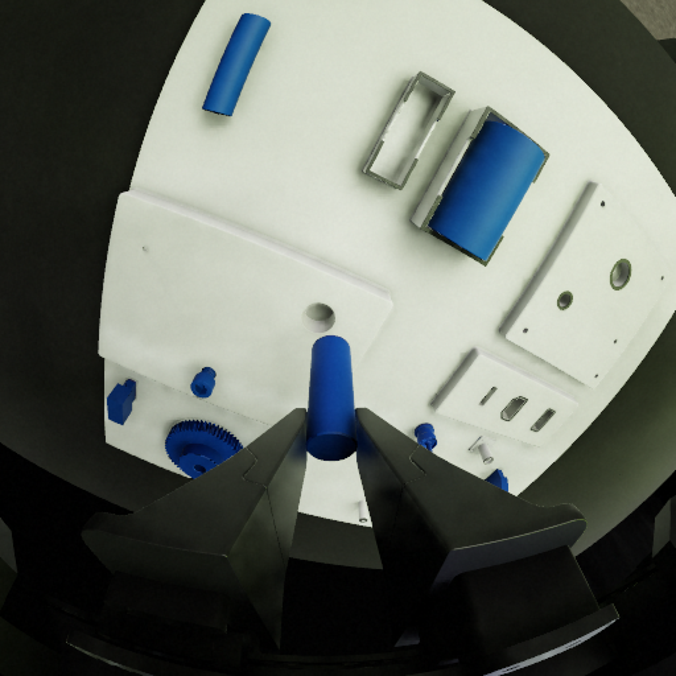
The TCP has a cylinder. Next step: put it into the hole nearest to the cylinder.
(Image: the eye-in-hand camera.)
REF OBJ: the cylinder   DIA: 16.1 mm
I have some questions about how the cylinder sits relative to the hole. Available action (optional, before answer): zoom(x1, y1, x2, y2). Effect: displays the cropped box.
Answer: zoom(190, 260, 440, 510)
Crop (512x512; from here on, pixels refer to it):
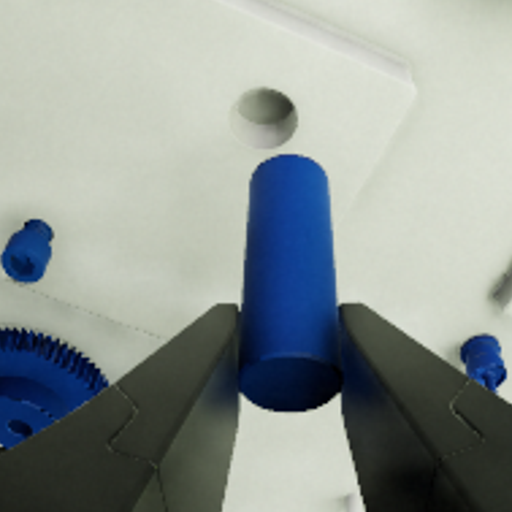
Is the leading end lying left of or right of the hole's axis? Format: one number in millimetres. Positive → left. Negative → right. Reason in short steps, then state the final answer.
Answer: Leading end at (289, 184), hole at (262, 119)
Gap along the axis ≈ 32.3 mm
Pushed straight in, it lands at (289, 114)
Its miss has a component of 26.1 px right
Scale that way ≈ 4.11 px/mm
Offset = 26.1 / 4.11 = 6.4 mm
=> -6.4
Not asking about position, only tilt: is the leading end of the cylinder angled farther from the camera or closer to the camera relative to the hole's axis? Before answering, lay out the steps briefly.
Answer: If it were straight, the cylinder would be seen about 32° from end-on
It's seen about 38° from end-on
Its back end leans 38 - 32 = 6° farther from the camera, so its leading end points closer to the camera
=> closer
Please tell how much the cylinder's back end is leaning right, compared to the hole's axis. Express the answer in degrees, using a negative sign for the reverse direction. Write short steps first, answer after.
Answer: Leading end at (289, 184)
30 mm back along its center line: (289, 294)
If it were straight, that would be at (289, 279)
The difference has a component of 0.6 px right
At about 5.95 px/mm, that's 0.6 / 5.95 = 0.1 mm
Its back end leans asin(0.1 / 30) = 0° that way
=> 0
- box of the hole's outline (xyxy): [228, 88, 297, 149]
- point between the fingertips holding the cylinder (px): (290, 320)
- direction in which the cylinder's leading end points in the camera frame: [-0.02, -0.59, 0.81]
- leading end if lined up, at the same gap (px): (257, 190)
